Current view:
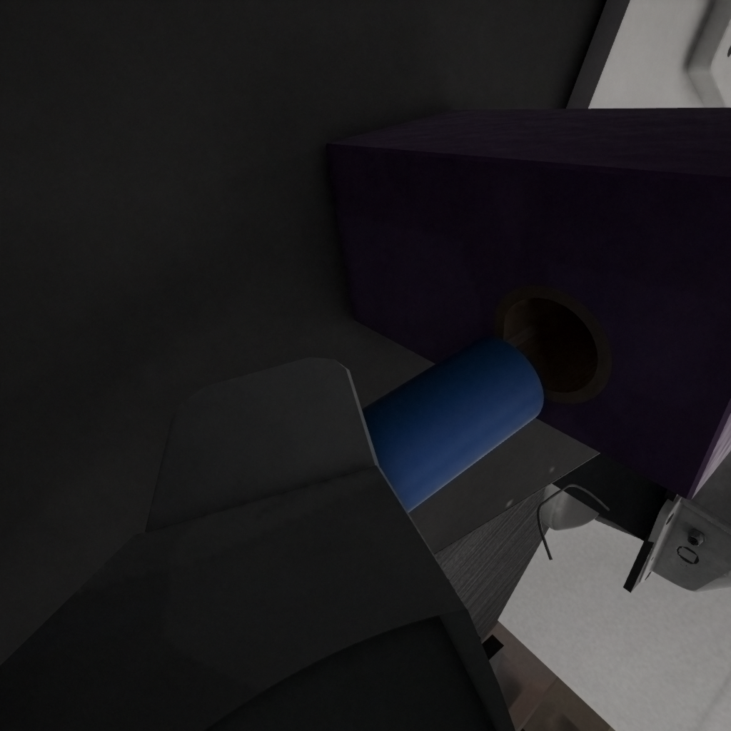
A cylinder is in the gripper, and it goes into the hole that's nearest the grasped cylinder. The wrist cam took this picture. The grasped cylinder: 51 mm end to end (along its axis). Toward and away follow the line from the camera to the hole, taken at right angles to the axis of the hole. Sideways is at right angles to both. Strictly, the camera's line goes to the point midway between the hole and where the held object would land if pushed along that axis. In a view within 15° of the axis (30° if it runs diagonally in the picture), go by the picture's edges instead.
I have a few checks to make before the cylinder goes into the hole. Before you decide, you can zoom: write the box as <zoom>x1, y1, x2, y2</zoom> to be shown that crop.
<zoom>310, 180, 650, 520</zoom>
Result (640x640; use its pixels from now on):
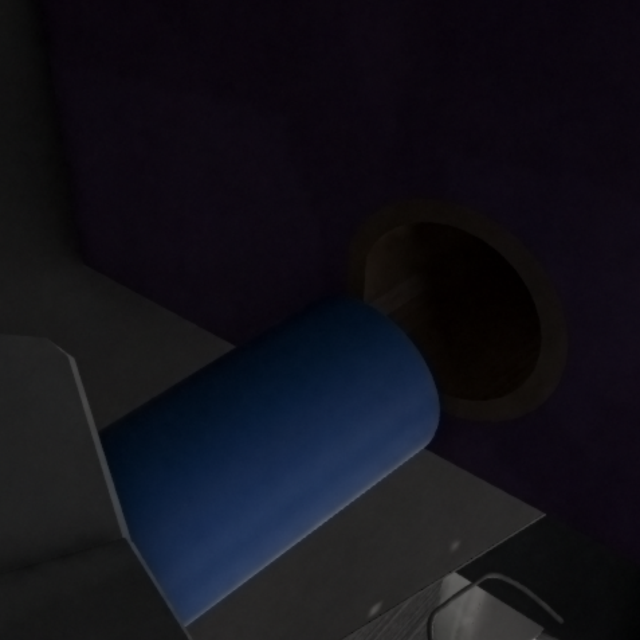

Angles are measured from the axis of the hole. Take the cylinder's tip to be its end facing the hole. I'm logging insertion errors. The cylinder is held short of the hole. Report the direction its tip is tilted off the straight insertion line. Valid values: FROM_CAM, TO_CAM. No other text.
TO_CAM

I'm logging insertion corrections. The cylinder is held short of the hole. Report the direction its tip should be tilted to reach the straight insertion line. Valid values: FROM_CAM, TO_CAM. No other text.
FROM_CAM

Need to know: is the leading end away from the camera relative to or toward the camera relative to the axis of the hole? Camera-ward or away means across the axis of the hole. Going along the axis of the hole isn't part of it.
away

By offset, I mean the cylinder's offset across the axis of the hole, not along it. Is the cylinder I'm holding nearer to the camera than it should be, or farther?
It's farther than it should be.

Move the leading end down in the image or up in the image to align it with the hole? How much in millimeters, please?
up, 0.3 mm

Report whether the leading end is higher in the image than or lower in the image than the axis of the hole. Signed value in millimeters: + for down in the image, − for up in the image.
0.3
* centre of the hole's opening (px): (443, 313)
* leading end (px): (369, 369)
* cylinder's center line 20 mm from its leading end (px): (186, 494)
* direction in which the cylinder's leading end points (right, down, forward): [0.81, -0.46, 0.36]
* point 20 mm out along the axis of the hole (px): (284, 424)
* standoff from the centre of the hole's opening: 8.1 mm
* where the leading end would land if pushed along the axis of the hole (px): (427, 329)
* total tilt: 5.0°
